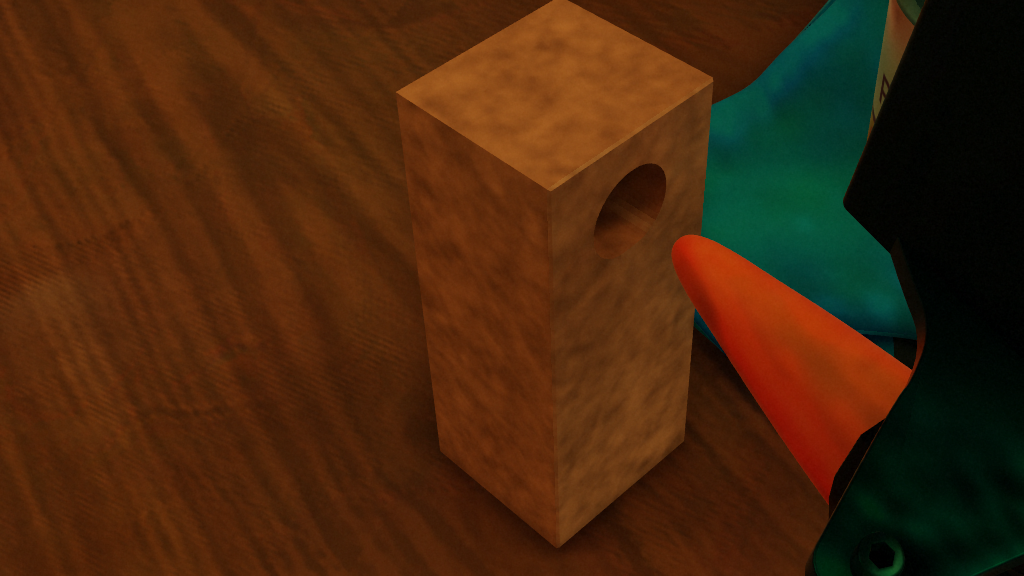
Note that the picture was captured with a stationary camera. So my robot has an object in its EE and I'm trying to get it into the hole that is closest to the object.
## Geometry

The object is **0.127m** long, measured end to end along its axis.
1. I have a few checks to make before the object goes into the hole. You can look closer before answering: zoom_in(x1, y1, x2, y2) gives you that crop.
zoom_in(550, 0, 1020, 470)
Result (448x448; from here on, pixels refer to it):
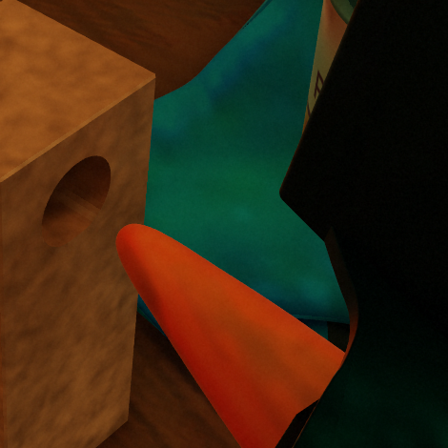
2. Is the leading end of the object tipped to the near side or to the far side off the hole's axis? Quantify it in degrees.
2° to the far side
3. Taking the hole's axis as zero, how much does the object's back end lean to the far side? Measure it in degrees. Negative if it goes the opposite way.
-2
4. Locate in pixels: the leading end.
[122, 230]
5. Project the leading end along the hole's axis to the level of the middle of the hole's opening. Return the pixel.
[82, 205]
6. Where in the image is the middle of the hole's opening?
[76, 201]
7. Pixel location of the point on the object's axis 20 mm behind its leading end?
[193, 302]
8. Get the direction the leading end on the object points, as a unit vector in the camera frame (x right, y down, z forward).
[-0.55, -0.65, 0.53]
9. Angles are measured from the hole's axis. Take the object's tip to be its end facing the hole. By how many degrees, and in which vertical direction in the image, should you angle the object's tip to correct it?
12° down
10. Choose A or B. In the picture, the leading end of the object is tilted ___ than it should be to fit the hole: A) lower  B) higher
B
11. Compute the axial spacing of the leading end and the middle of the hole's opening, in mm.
9.9
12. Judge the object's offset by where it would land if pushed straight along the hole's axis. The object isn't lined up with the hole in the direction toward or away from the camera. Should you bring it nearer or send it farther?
Nearer
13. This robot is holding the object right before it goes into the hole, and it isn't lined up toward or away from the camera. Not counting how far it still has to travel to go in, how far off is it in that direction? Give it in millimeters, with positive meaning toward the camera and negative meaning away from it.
-2.5 mm
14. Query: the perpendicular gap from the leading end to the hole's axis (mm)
2.5
